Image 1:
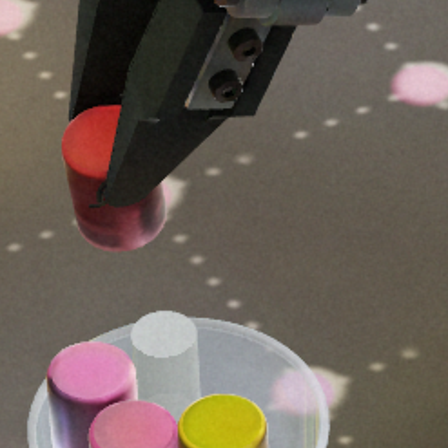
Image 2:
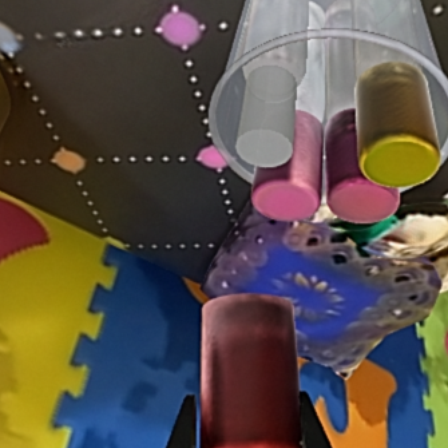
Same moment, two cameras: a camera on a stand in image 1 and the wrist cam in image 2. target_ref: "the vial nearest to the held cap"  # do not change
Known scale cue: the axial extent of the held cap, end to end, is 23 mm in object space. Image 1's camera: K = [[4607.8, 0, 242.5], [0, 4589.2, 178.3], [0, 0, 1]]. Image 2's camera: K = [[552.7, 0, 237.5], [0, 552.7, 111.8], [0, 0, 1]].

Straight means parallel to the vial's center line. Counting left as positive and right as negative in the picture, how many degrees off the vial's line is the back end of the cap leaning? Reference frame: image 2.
-8°
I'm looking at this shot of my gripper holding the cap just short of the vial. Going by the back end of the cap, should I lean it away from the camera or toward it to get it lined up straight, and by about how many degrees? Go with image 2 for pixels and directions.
Toward the camera, 7°
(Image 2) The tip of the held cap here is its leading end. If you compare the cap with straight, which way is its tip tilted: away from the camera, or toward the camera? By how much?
Toward the camera, 7 degrees
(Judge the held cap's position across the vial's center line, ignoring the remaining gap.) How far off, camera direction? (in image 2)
7 mm too far from the camera.
